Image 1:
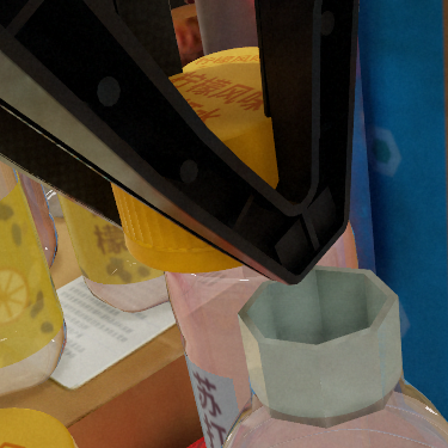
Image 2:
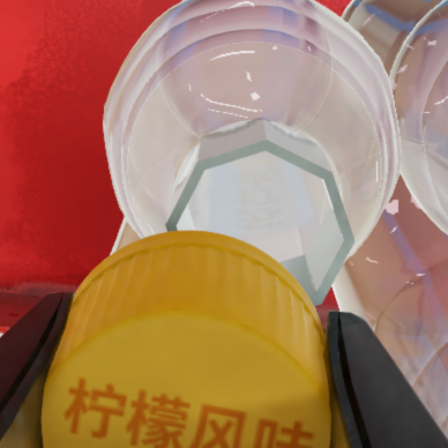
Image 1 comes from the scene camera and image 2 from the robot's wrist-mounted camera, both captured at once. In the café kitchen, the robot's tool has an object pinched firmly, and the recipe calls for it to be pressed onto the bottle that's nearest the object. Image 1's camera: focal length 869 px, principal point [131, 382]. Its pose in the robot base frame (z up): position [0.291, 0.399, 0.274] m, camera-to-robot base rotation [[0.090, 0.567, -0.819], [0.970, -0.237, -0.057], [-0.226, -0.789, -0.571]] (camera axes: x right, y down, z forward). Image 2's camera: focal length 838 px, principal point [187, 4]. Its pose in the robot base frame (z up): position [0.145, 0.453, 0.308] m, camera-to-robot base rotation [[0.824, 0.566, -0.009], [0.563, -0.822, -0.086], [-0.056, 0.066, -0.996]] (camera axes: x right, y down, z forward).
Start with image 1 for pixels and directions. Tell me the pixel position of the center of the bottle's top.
[316, 305]
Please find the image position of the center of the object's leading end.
[223, 217]
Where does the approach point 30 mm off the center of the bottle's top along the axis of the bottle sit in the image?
[294, 131]
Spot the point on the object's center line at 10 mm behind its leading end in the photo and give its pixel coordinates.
[210, 158]
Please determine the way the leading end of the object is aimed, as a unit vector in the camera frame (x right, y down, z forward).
[0.25, 0.77, 0.59]
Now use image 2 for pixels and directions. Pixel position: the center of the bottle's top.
[260, 233]
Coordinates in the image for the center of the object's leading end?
[191, 359]
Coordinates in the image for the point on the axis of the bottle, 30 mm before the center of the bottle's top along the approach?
[269, 333]
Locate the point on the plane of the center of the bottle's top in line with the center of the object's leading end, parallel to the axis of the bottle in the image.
[198, 294]
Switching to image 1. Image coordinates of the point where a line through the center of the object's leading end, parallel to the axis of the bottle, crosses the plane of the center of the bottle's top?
[241, 316]
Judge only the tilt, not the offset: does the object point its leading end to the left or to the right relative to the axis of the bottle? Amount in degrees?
1° right
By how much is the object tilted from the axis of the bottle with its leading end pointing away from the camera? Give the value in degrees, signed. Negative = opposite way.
1
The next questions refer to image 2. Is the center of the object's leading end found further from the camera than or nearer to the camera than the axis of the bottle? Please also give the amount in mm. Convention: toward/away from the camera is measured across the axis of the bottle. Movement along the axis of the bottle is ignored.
9 mm further
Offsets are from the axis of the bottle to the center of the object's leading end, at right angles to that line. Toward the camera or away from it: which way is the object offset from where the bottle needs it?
Away
